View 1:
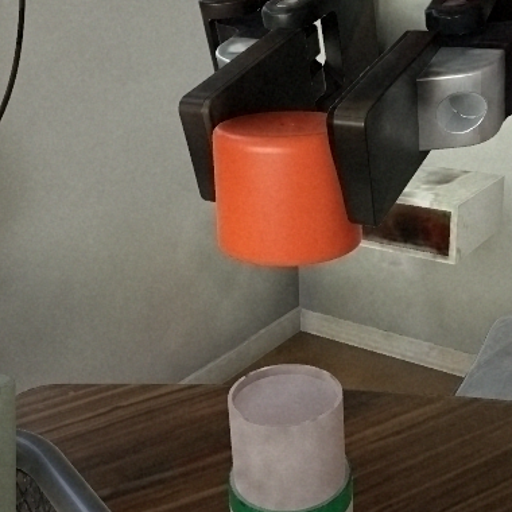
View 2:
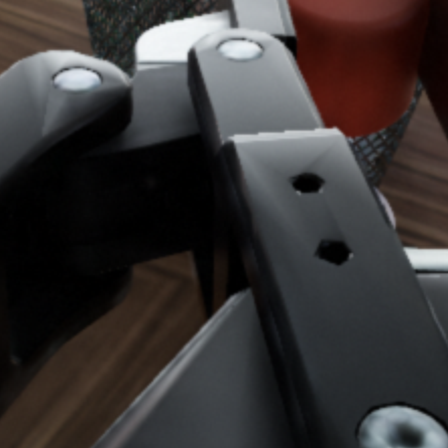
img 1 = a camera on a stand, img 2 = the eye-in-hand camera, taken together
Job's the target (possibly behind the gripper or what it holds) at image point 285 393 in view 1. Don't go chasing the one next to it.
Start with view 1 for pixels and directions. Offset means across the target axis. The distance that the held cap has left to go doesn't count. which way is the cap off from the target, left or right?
right
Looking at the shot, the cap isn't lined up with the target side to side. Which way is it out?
Right
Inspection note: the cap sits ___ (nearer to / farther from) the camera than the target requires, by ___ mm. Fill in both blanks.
Nearer to, 3.4 mm
